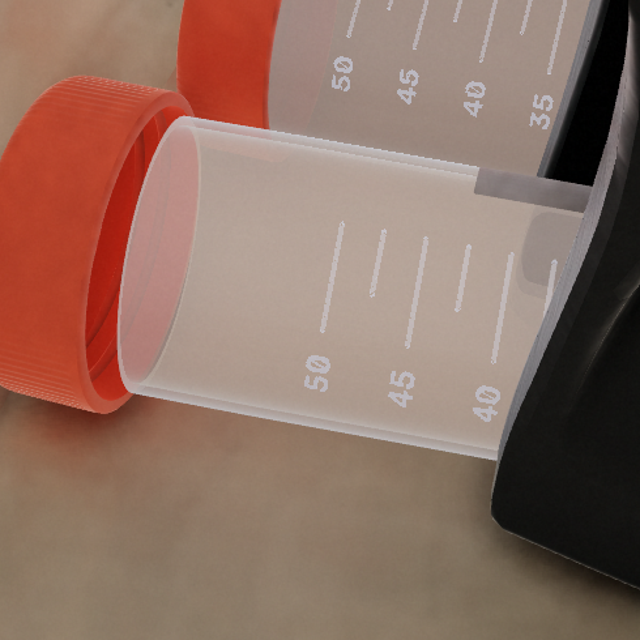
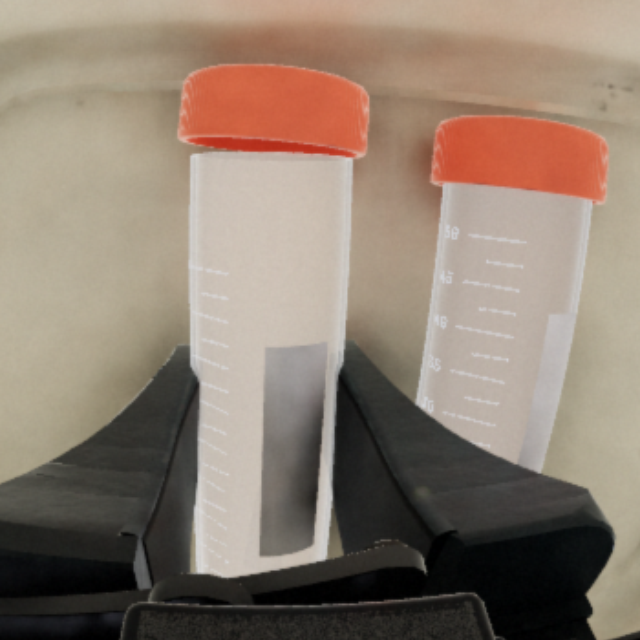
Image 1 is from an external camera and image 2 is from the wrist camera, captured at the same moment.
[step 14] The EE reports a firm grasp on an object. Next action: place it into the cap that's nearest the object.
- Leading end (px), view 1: (162, 253)
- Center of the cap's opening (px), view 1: (146, 252)
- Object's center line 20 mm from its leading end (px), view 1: (345, 286)
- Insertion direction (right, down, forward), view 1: [-0.96, -0.19, 0.18]
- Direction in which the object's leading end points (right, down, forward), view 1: [-0.98, -0.17, 0.12]
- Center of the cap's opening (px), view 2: (271, 147)
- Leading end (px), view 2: (271, 157)
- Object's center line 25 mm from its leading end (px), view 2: (268, 290)
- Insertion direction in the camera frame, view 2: [0.09, -0.99, -0.11]
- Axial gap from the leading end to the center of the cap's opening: 1.8 mm
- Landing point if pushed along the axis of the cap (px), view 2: (272, 147)
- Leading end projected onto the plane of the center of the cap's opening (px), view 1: (146, 250)

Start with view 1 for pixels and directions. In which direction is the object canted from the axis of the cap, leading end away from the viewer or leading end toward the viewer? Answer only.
Toward

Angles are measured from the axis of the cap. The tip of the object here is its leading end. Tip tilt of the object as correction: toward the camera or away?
As correction, the tip should be tilted 3° away from the camera.

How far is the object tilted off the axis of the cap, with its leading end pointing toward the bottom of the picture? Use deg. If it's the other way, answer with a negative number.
2

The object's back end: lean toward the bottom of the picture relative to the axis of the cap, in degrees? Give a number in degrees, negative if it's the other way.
-2

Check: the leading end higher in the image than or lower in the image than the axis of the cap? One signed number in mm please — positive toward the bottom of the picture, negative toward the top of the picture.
-0.2
